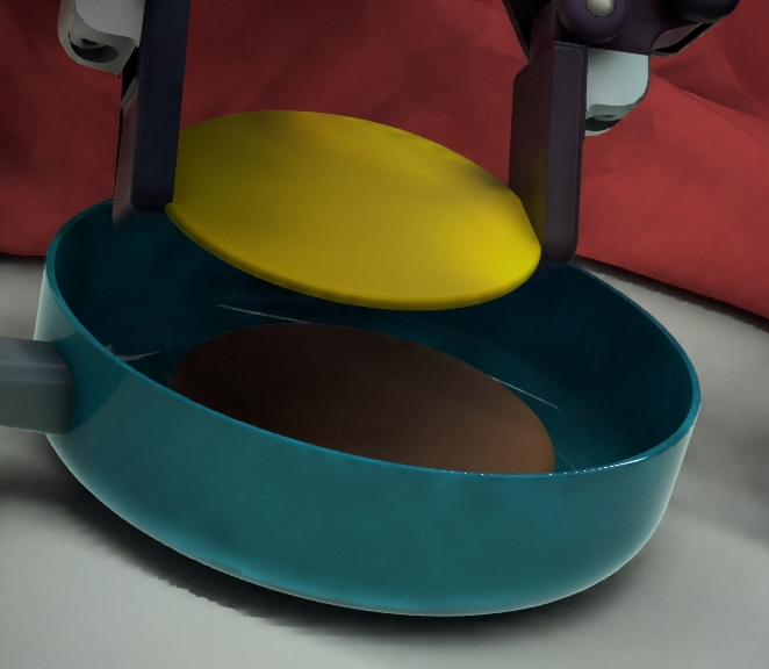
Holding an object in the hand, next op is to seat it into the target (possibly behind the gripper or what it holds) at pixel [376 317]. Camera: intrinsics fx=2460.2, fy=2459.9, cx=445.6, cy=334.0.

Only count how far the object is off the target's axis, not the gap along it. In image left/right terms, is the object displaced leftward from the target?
Yes
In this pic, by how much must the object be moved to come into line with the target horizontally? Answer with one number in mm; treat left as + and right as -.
-9 mm
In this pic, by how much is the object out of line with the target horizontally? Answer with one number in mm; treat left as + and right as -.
+9 mm
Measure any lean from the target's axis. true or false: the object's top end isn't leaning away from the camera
true
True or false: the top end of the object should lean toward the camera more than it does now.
False
